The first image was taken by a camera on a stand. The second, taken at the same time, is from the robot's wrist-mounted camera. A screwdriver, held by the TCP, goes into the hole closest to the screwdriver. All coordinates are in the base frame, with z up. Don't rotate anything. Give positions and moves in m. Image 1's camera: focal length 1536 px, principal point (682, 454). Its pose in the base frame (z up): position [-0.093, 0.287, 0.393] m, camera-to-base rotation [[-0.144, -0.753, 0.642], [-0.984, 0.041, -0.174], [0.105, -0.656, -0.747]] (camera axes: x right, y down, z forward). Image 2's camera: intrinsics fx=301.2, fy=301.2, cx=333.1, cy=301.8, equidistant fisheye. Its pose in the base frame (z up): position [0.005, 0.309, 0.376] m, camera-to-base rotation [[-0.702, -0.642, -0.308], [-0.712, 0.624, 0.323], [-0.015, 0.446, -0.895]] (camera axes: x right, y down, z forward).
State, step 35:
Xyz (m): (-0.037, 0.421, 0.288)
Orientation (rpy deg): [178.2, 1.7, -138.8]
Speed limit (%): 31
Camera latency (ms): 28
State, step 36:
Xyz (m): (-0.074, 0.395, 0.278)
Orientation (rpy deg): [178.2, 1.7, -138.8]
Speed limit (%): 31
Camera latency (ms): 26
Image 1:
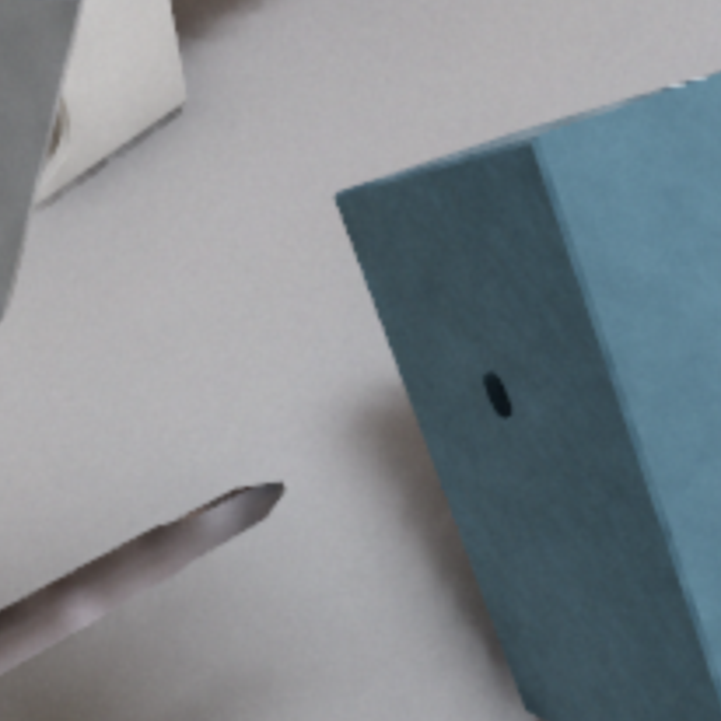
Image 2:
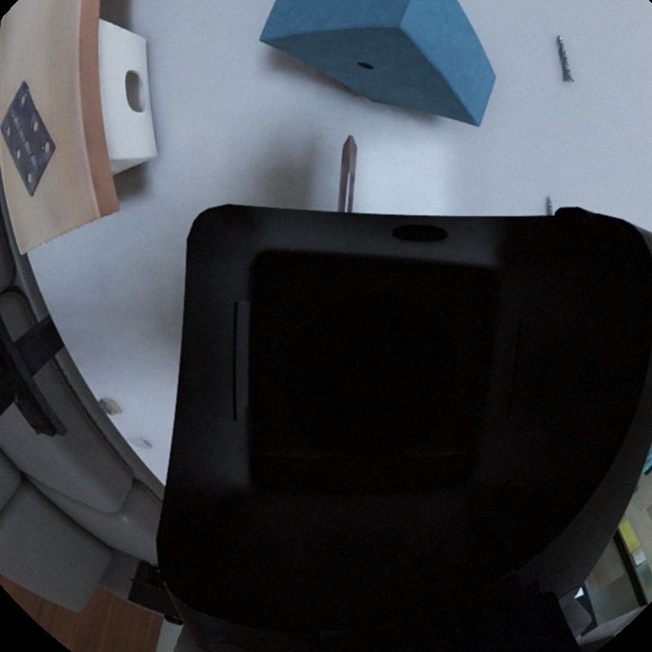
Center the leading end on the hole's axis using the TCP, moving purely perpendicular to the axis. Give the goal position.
(-0.071, 0.397, 0.274)
